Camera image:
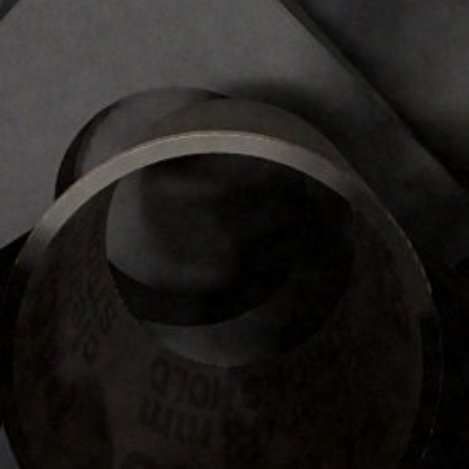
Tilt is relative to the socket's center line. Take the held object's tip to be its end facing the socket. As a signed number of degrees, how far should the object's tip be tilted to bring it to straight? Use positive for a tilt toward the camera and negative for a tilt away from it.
+9.7°
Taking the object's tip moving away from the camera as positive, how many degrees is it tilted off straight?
9.7°
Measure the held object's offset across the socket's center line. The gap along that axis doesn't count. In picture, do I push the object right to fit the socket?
No
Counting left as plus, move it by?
17 mm
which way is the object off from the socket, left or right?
right
